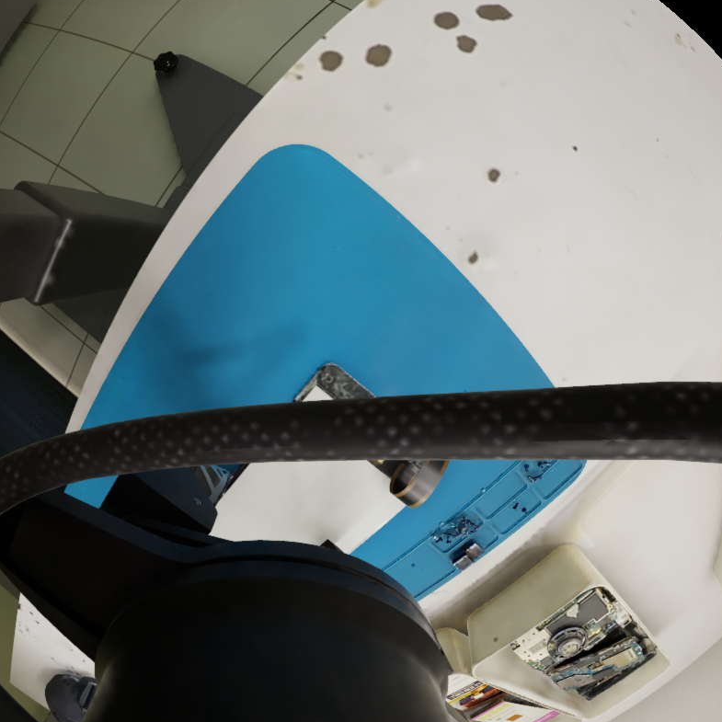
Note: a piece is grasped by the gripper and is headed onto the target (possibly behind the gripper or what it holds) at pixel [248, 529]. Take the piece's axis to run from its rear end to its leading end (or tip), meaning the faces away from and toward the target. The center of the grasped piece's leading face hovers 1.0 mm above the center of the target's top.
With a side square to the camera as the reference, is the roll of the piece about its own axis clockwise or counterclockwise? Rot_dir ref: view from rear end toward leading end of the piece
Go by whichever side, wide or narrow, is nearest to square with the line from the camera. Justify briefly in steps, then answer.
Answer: Across its leading end, its midline runs from (239, 465) to (357, 547)
Square to the camera, that would run from (228, 494) to (374, 522)
So it's rolled about 29° clockwise
So: Clockwise

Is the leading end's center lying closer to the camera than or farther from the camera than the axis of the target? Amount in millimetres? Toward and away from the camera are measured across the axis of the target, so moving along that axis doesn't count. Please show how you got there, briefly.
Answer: Leading end at (301, 509), target at (248, 529)
Gap along the axis ≈ 1.0 mm
Pushed straight on, it lands at (301, 508)
Its miss has a component of 36.0 px closer to the camera
Scale that way ≈ 1.59 px/mm
Offset = 36.0 / 1.59 = 22.6 mm
So: 22.6 mm closer

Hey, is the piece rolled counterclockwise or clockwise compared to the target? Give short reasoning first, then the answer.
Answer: Across its leading end, its midline runs from (239, 465) to (357, 547)
Matched to the target, that would run from (241, 463) to (354, 549)
So it's rolled about 3° counterclockwise
So: Counterclockwise

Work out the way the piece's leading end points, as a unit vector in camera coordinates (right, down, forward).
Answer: [0.10, -0.41, 0.91]

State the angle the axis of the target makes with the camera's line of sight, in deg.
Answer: 41

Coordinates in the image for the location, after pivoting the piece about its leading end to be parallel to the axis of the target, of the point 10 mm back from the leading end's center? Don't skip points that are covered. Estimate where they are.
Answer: (298, 522)
